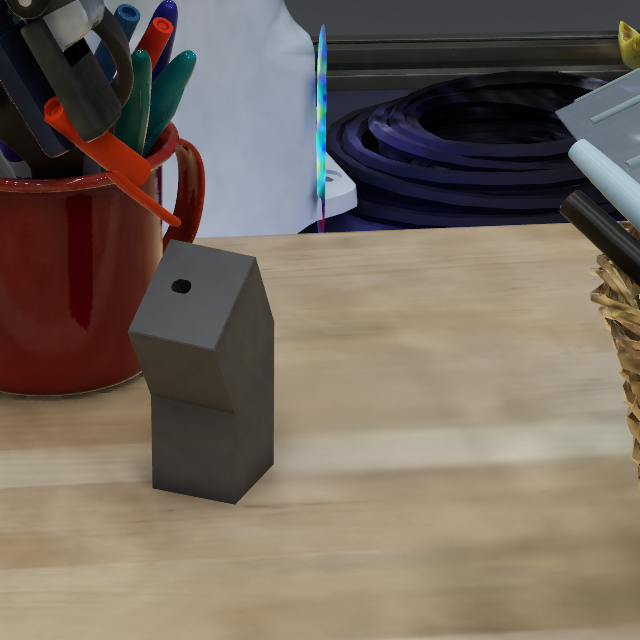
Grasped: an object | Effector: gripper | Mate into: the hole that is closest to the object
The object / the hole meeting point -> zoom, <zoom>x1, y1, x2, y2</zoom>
<zoom>50, 130, 250, 330</zoom>
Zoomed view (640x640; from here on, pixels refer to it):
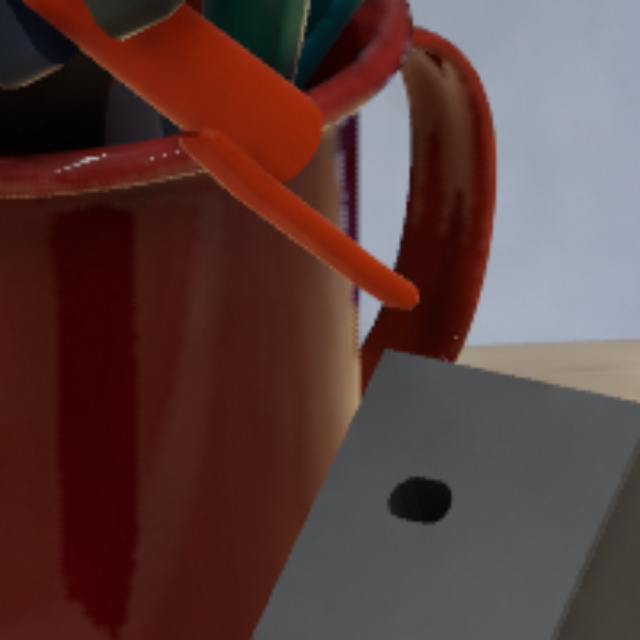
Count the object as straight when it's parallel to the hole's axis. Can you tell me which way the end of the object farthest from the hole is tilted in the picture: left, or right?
Left
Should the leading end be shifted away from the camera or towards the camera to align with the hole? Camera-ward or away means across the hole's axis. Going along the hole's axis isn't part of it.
Towards
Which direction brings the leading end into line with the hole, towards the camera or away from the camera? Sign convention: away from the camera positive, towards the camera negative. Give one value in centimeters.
-0.59
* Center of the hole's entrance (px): (420, 500)
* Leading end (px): (409, 302)
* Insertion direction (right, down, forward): [0.14, 0.56, 0.82]
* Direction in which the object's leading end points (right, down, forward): [0.54, 0.41, 0.73]
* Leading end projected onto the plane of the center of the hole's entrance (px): (453, 437)
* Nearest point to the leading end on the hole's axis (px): (376, 365)
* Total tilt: 25 degrees
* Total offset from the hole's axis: 0.76 cm
